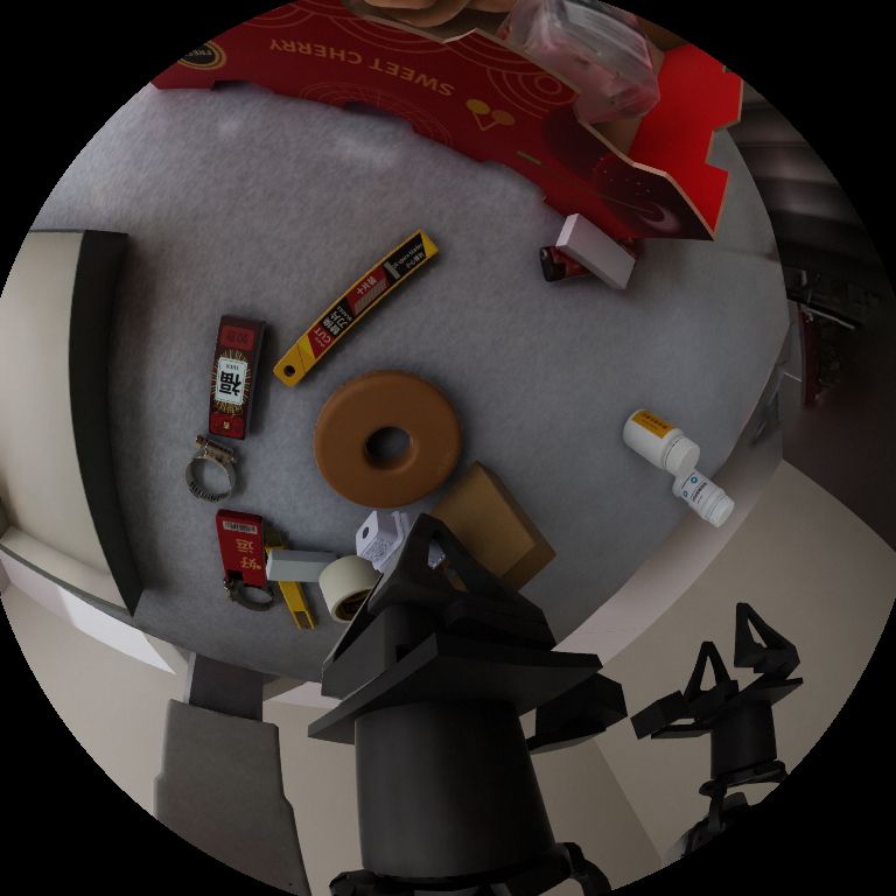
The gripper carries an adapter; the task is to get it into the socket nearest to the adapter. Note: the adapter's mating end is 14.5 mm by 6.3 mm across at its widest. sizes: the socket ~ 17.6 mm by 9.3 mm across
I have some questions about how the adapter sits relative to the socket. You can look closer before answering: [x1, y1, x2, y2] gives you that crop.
[360, 480, 510, 630]
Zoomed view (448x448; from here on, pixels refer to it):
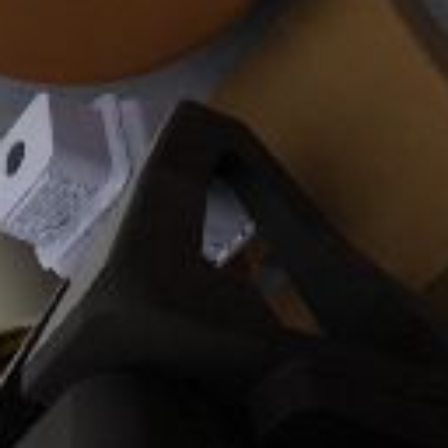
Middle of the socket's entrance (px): (291, 252)
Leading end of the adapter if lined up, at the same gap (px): (267, 243)
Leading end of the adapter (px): (266, 243)
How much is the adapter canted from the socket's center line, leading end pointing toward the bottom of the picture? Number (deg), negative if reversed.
-3
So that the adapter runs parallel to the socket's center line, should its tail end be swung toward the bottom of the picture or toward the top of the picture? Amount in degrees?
Up, 3°
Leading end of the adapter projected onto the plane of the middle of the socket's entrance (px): (290, 252)
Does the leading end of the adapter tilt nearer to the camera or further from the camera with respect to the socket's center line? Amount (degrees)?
Nearer, 1°
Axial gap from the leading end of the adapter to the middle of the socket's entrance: 6.4 mm
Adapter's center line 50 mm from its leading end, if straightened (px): (46, 155)
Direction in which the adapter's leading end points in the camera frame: [0.75, 0.43, 0.50]
